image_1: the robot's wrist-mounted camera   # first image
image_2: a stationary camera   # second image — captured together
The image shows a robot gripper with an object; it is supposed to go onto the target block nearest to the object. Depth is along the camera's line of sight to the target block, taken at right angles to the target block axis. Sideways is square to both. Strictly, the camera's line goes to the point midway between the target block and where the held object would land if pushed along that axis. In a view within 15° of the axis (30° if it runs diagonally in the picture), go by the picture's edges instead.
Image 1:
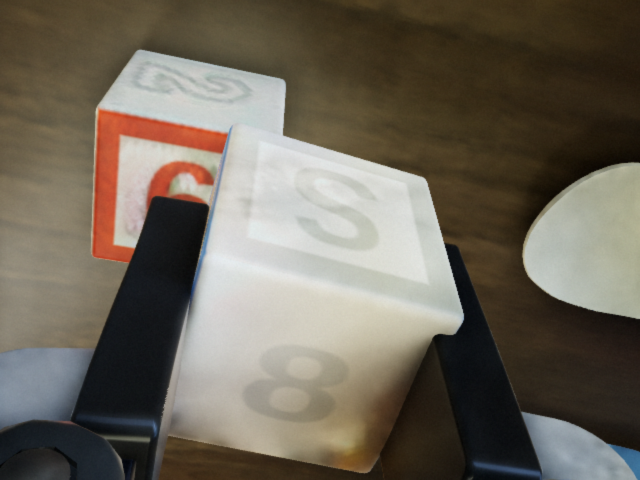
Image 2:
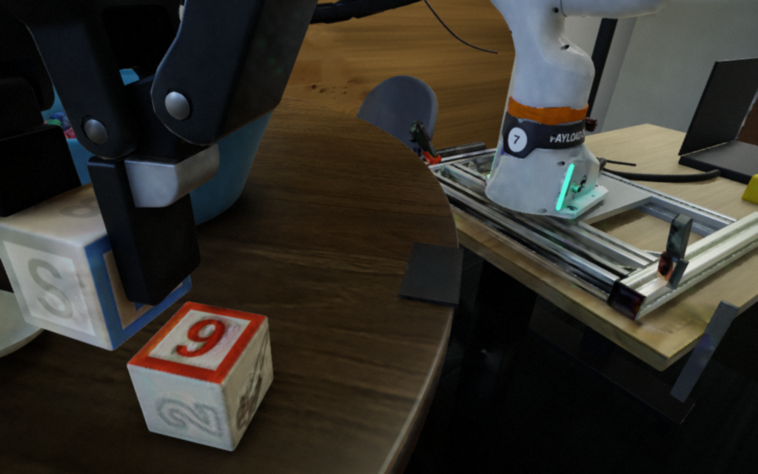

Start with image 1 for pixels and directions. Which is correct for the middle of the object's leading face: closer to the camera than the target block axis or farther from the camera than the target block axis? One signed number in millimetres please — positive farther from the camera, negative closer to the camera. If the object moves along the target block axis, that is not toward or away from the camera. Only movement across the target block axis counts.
-7.0
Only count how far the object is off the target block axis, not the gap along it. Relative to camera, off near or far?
Near
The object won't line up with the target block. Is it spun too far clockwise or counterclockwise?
It's spun 6.4° too far clockwise.
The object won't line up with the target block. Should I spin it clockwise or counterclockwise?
Spin it 6.4° counterclockwise.
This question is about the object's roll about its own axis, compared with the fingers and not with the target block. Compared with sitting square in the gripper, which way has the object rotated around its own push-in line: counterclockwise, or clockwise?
It has rotated clockwise, by 6.2 degrees.
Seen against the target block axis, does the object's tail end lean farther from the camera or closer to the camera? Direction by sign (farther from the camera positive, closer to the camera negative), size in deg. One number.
1.4
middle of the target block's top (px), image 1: (181, 203)
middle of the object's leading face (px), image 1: (301, 230)
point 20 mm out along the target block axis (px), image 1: (161, 274)
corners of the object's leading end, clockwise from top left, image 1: (232, 117), (428, 176), (356, 321), (185, 279)
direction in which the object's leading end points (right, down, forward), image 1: [-0.02, -0.57, 0.82]
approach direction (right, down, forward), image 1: [-0.03, -0.55, 0.83]
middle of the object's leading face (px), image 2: (115, 305)
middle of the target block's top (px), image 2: (202, 337)
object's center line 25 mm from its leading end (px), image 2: (91, 225)
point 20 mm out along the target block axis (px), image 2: (190, 283)
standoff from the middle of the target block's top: 14.3 mm
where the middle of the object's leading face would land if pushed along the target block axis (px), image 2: (128, 343)
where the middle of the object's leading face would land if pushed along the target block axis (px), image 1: (300, 184)
